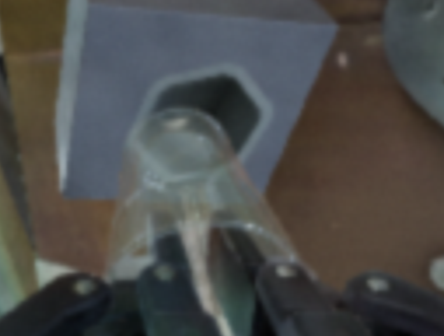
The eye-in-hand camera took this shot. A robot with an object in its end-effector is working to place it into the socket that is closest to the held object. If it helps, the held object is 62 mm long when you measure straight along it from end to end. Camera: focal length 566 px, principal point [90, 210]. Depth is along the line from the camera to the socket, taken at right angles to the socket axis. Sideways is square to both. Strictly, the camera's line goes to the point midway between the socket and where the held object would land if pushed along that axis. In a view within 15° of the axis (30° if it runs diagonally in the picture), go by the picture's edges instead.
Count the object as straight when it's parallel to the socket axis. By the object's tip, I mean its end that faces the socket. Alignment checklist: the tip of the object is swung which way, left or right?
right
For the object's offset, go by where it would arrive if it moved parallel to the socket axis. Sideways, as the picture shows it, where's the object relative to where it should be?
Too far left
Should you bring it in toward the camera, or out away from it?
Out away from it
